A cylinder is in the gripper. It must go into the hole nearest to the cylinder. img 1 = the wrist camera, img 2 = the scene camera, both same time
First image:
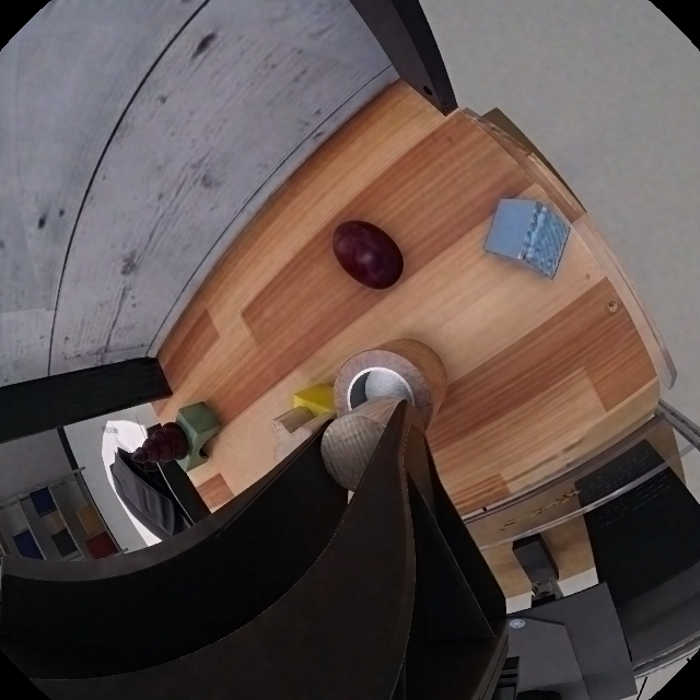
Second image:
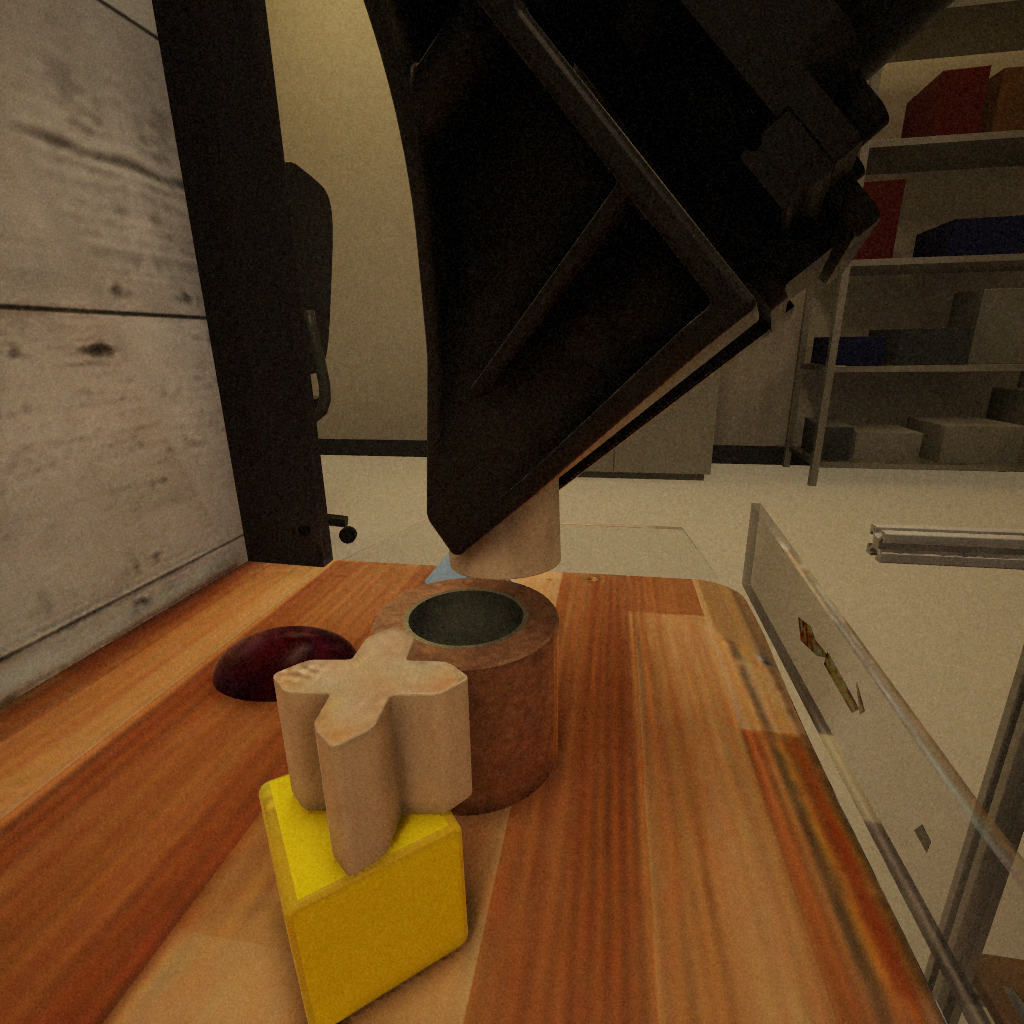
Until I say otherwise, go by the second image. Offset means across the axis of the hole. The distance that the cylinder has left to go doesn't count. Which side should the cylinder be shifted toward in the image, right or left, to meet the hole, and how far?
Left, 10.6 mm
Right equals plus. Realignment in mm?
-10.6 mm
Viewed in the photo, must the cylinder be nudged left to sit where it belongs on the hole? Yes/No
Yes
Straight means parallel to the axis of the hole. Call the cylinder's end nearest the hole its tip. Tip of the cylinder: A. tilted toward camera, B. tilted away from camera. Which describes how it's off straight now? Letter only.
A
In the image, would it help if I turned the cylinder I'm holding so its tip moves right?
No
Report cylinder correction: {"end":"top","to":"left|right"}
{"end":"top","to":"right"}
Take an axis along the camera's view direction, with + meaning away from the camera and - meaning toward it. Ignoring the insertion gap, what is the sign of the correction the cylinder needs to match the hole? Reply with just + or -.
-
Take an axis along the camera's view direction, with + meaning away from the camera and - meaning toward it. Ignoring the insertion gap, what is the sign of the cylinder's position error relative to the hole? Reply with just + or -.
+
